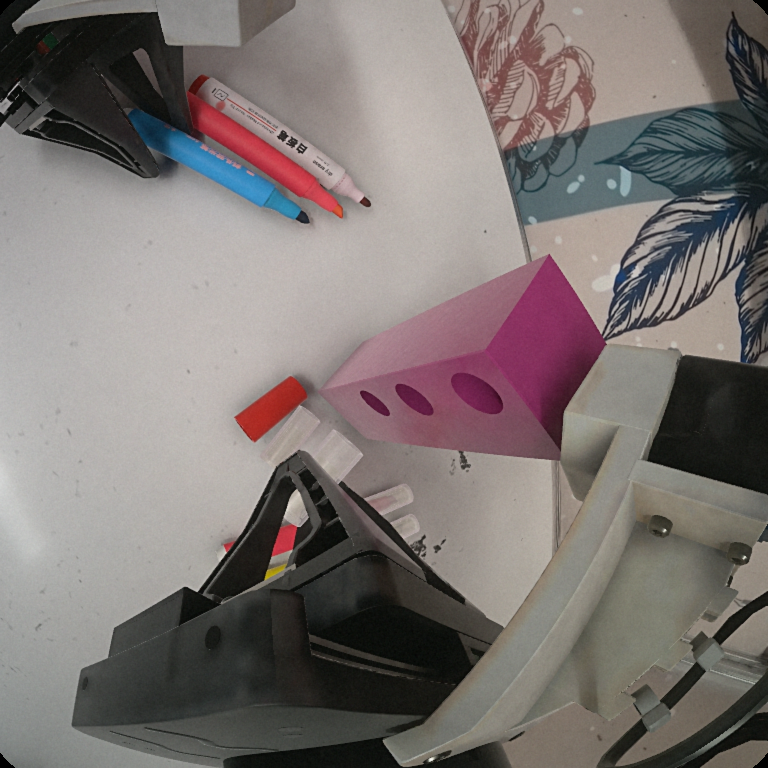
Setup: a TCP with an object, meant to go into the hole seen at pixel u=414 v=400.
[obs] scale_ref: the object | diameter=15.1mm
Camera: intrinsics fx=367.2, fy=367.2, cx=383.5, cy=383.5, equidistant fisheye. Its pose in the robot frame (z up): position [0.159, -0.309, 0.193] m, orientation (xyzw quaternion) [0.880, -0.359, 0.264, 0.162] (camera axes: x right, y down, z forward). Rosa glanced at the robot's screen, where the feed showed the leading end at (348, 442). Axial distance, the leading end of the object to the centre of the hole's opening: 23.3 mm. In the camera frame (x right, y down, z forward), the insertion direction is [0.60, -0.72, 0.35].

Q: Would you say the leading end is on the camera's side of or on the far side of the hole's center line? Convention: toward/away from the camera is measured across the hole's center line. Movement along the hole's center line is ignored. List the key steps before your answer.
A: Leading end at (348, 442), hole at (414, 400)
Gap along the axis ≈ 23.3 mm
Pushed straight in, it lands at (385, 397)
Its miss has a component of 16.0 px away from the camera
Scale that way ≈ 0.92 px/mm
Offset = 16.0 / 0.92 = 17.4 mm
Answer: Far side

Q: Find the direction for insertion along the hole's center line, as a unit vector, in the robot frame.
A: [1.00, 0.00, 0.00]

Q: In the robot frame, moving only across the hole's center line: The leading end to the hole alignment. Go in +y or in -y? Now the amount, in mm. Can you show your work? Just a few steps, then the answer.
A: Move right ≈ 8.9 mm, along [0.00, -0.83, 0.56]
Move away from the camera ≈ -17.4 mm, along [0.00, -0.56, -0.83]
y: 8.9 × -0.83 + -17.4 × -0.56 = 2.4 mm
Answer: +y, 2.4 mm

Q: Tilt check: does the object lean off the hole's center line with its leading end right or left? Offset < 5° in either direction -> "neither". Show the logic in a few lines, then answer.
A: Leading end at (348, 442)
30 mm back along its center line: (295, 501)
If it were straight, that would be at (297, 503)
The difference has a component of 2.4 px left
At about 2.72 px/mm, that's 2.4 / 2.72 = 0.9 mm
Its tail end leans asin(0.9 / 30) = 2° that way, so its leading end points right
Answer: neither

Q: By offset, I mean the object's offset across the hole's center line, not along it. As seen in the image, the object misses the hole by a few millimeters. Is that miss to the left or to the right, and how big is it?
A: To the left, 8.9 mm

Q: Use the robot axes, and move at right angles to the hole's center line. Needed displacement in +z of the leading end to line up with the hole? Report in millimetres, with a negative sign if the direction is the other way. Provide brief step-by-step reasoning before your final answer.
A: Move right ≈ 8.9 mm, along [0.00, -0.83, 0.56]
Move away from the camera ≈ -17.4 mm, along [0.00, -0.56, -0.83]
z: 8.9 × 0.56 + -17.4 × -0.83 = 19.4 mm
Answer: 19.4

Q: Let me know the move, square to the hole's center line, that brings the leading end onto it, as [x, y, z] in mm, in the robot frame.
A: [0.0, 2.3, 19.4]

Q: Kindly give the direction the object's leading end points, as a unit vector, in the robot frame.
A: [1.00, 0.02, 0.08]
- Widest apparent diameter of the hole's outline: 47 px
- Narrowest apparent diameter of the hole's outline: 17 px
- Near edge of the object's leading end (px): (348, 440)
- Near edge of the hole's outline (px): (420, 393)
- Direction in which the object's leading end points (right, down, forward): [0.64, -0.72, 0.28]
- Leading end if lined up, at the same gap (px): (373, 451)
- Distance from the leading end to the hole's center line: 19.5 mm
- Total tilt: 4°
